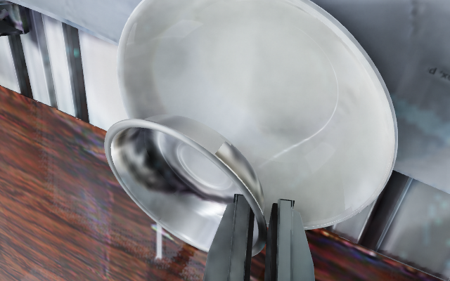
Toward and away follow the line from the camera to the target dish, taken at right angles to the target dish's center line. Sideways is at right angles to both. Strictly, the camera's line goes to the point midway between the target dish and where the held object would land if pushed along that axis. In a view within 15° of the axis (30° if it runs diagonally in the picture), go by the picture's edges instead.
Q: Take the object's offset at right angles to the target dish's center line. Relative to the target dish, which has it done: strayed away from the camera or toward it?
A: away

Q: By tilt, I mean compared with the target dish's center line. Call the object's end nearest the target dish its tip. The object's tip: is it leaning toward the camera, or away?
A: toward

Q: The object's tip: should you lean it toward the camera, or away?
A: away
